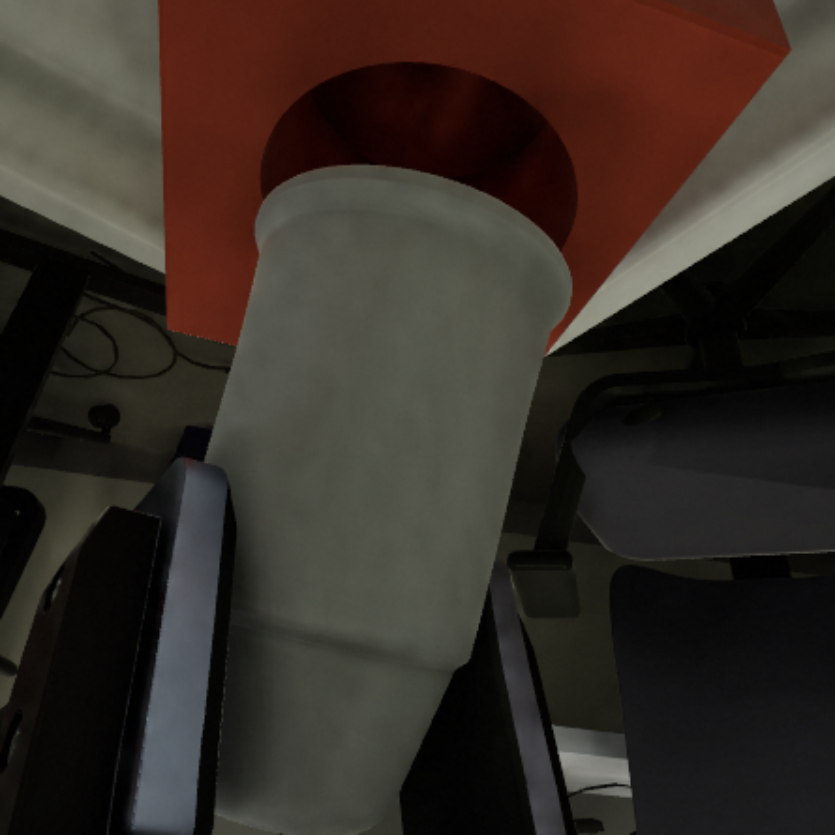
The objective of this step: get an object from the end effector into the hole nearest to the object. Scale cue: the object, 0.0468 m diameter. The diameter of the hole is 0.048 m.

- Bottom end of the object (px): (414, 265)
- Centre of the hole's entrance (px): (417, 210)
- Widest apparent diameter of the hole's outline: 318 px
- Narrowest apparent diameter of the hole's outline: 246 px
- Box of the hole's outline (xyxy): [261, 63, 577, 310]
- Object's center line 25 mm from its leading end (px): (373, 423)
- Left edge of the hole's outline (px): (260, 190)
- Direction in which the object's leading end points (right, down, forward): [0.22, -0.93, 0.30]
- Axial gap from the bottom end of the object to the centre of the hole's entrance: 9.3 mm
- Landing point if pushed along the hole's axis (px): (419, 221)

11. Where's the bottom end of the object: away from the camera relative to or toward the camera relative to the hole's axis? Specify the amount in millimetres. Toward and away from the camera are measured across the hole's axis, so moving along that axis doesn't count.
2.2 mm away

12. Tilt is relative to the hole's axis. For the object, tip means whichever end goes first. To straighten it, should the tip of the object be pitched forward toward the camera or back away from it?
The tip should be pitched back away from the camera.
